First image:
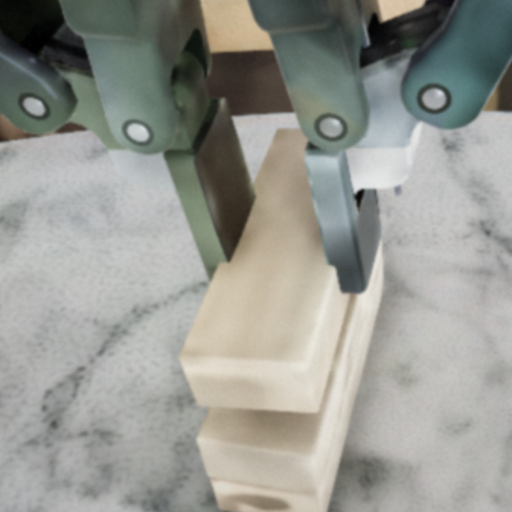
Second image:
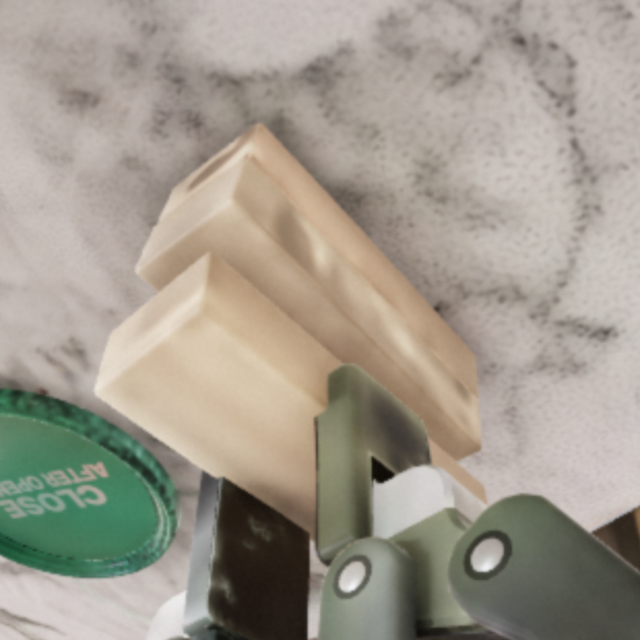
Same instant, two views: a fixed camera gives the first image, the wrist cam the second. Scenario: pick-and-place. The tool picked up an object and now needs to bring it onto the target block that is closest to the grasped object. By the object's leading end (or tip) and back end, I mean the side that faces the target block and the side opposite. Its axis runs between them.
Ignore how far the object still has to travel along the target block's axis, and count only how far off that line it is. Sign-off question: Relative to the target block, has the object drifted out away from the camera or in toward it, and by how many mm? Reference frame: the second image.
Out away from the camera, 1.6 mm

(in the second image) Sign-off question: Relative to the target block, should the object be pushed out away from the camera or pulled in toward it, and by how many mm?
In toward the camera, 1.6 mm

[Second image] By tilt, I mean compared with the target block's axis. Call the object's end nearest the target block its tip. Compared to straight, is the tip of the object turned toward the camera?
No

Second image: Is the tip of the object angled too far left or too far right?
Too far left

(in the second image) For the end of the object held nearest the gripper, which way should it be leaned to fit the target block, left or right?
left

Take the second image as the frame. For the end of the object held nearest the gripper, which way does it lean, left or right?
right
